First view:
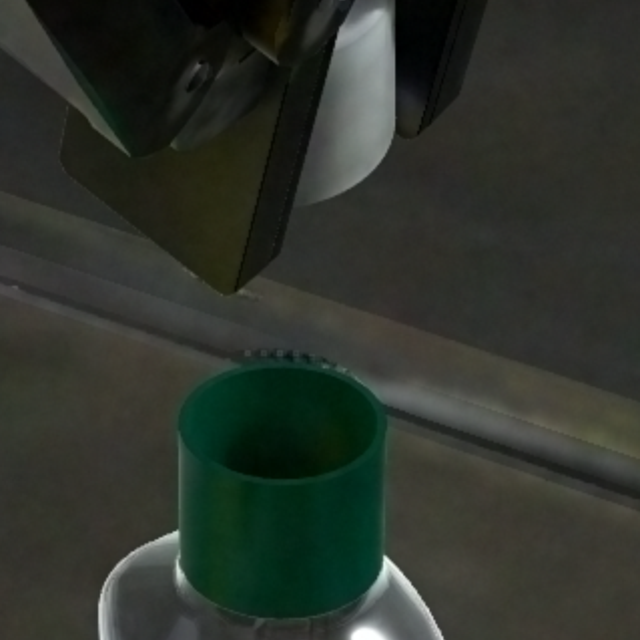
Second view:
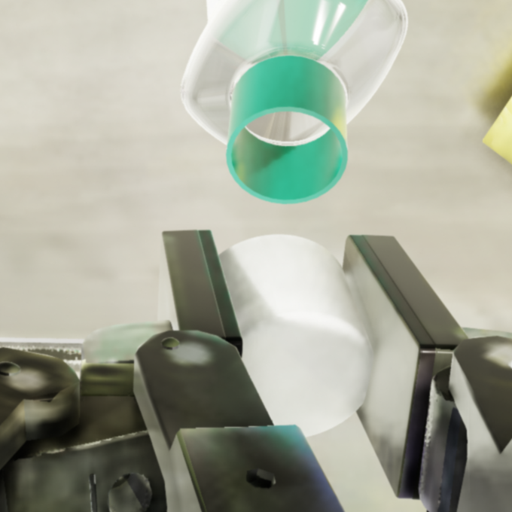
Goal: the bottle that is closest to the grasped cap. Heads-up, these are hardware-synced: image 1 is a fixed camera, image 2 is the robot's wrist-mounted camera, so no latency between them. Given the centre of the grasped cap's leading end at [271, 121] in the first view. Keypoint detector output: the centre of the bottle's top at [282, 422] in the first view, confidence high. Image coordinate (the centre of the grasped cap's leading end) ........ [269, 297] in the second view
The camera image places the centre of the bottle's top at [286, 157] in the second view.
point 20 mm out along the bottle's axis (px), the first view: [284, 248]
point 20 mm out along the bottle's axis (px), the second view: [283, 232]
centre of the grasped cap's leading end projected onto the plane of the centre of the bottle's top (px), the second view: [275, 169]
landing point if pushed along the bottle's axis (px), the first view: [269, 404]
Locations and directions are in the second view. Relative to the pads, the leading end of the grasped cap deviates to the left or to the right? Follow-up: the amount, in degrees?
0 degrees
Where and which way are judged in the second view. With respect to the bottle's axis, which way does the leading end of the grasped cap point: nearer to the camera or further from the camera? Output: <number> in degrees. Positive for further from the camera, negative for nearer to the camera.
6
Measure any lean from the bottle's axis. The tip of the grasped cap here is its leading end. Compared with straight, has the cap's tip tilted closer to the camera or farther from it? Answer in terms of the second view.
Farther from the camera.
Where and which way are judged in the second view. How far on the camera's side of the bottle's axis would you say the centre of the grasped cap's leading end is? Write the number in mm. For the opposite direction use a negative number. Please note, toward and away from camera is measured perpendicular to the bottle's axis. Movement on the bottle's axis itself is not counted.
-2.6
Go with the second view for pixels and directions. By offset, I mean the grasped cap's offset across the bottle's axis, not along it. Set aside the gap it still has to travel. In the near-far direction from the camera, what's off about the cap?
It's too far from the camera.
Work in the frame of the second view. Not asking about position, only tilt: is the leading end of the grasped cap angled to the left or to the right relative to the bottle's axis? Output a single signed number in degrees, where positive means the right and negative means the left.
-11
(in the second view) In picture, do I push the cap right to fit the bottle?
Yes
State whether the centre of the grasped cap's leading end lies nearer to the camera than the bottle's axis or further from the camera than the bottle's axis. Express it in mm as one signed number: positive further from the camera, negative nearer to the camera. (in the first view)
2.8
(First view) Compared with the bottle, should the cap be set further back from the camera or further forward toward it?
Further forward
